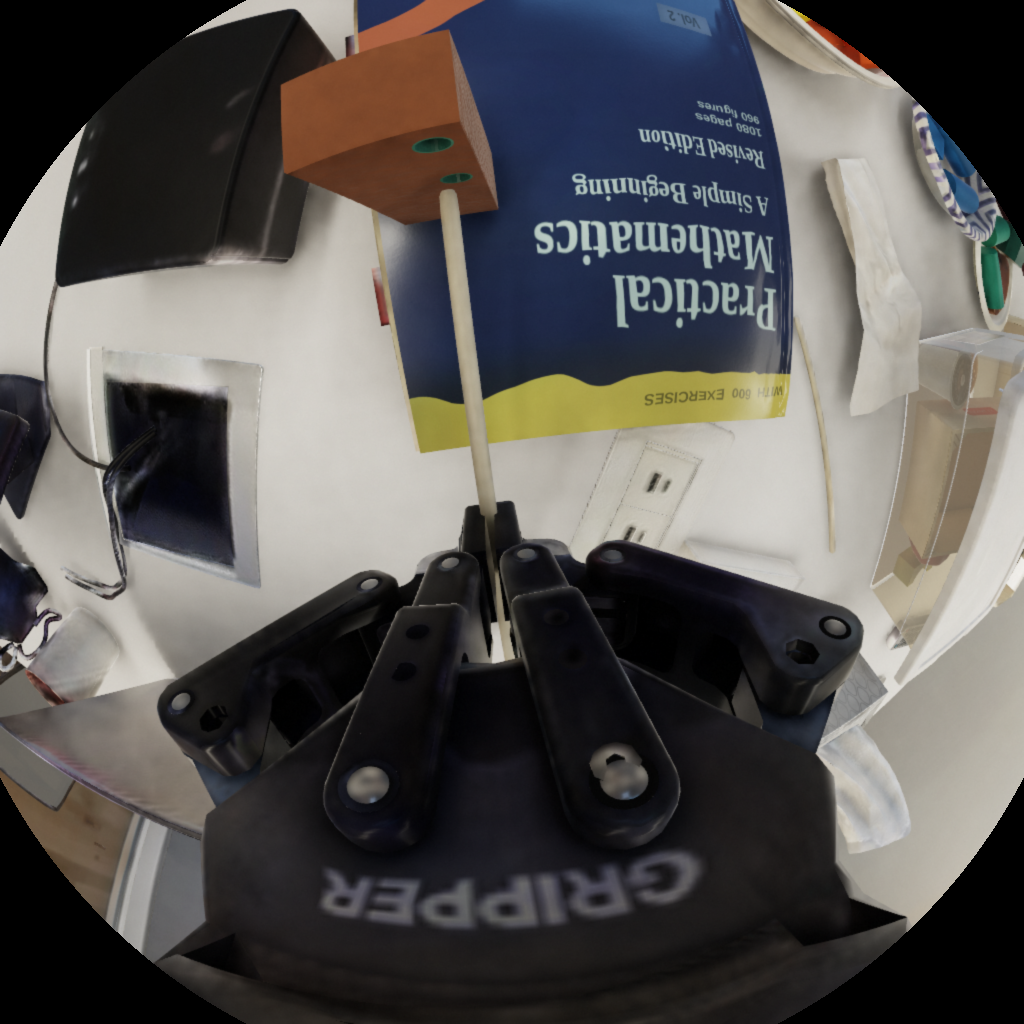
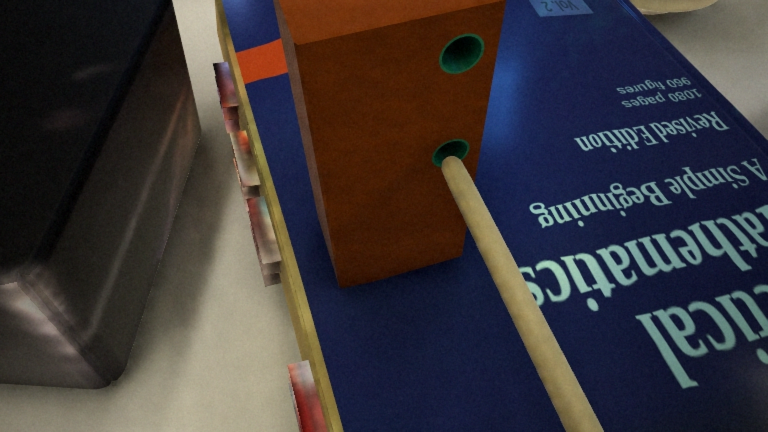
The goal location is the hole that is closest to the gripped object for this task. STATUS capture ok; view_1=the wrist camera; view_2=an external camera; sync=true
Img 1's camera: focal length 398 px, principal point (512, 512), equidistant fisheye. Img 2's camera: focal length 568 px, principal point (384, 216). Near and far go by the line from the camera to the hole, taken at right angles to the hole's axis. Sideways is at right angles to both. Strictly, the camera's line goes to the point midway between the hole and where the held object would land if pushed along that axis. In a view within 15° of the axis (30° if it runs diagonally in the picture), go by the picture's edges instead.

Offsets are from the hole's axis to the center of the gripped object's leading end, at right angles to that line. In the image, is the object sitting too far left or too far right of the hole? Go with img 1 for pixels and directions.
Left
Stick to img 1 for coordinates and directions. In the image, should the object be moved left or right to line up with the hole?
Right
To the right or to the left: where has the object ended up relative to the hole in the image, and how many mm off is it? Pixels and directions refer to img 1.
To the left, 2.6 mm
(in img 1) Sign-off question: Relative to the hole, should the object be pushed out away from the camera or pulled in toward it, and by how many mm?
Out away from the camera, 2.5 mm
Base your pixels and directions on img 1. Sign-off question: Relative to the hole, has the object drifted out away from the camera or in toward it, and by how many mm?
In toward the camera, 2.5 mm
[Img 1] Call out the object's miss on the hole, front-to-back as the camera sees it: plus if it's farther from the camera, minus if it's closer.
-2.5 mm
